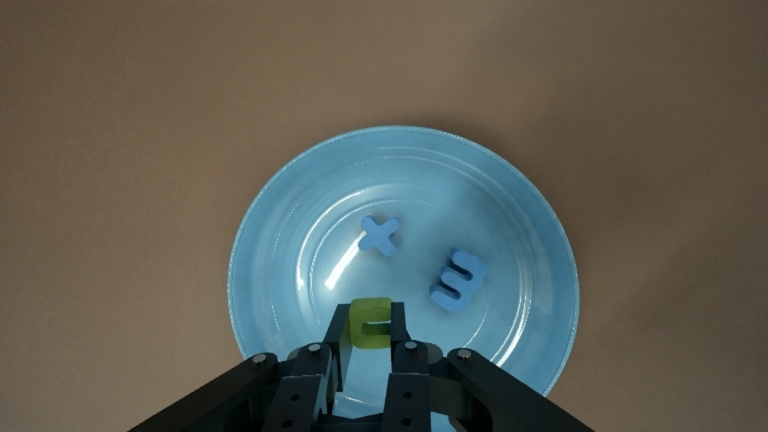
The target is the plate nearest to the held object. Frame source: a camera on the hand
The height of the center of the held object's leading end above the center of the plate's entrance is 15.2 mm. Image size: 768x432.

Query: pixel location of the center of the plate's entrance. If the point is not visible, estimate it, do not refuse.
[393, 306]

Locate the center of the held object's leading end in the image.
[372, 317]

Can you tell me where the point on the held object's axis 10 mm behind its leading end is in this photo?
[371, 326]

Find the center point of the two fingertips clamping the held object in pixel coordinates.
[372, 321]

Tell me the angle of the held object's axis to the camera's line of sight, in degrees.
27°

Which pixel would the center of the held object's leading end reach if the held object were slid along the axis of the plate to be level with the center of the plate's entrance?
[376, 305]
